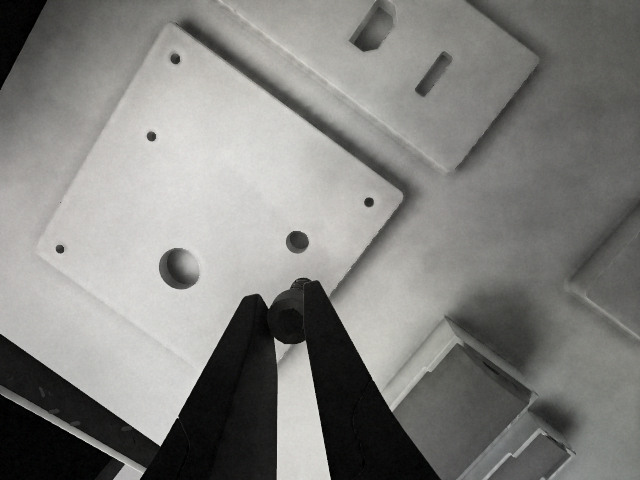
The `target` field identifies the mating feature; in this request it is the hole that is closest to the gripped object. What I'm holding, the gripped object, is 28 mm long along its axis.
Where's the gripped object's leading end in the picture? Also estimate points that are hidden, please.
(303, 289)
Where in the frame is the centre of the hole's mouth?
(297, 242)
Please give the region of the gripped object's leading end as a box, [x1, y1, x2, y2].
[291, 277, 316, 301]
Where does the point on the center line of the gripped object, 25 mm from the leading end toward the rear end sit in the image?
(292, 317)
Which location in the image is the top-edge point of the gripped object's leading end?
(303, 277)
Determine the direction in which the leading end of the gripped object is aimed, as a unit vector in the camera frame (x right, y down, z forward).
[0.08, -0.18, 0.98]
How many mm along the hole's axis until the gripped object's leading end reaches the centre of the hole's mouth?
Hard to tell from nearly end-on: probably 21 to 38 mm. A side view would help.
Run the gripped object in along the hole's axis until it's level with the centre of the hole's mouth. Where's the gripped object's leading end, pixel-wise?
(313, 267)
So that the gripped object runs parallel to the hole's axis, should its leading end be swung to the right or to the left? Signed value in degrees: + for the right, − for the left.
0
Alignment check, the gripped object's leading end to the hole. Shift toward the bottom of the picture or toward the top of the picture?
Up
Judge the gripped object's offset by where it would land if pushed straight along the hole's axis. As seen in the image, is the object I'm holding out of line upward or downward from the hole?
downward
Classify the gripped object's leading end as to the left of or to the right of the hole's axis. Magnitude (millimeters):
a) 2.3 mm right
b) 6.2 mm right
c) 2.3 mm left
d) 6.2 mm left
b
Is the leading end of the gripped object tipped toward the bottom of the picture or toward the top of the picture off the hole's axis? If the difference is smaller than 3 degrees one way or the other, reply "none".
none
